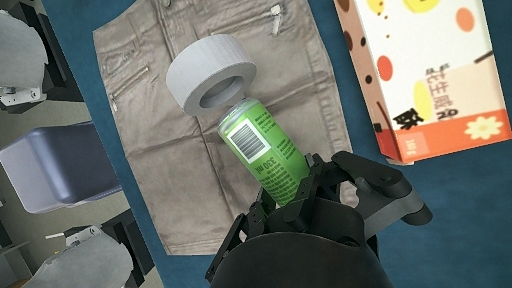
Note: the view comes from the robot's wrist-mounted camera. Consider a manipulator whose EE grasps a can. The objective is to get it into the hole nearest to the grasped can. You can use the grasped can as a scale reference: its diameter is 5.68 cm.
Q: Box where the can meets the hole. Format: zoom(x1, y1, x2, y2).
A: zoom(160, 10, 360, 210)
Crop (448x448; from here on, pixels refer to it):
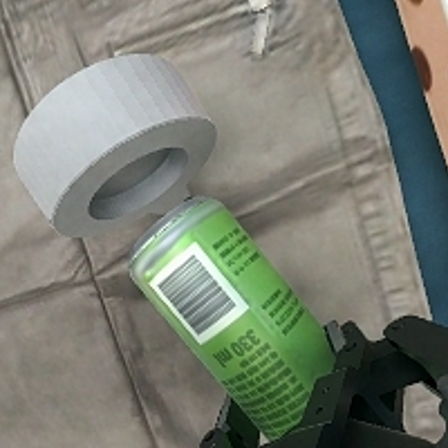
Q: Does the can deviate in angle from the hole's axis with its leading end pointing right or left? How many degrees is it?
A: left, 7°
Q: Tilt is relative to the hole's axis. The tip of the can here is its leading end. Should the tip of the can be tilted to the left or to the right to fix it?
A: The tip should be tilted to the right.
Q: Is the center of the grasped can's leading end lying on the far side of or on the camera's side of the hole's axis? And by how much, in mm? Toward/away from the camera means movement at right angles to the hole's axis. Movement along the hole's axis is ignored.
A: Hard to tell from this view: somewhere between 13.0 mm to the camera's side and 0.0 mm. A closer look or another angle would help.
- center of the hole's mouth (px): (140, 186)
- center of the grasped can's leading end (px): (165, 227)
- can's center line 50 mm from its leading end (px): (230, 306)
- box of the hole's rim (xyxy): [88, 147, 188, 220]
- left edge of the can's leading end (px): (128, 258)
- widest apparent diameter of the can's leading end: 98 px
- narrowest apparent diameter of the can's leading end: 20 px
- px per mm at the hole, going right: 2.0
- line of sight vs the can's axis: 79°
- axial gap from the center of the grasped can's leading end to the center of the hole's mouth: 26.3 mm
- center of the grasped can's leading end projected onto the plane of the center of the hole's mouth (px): (136, 182)
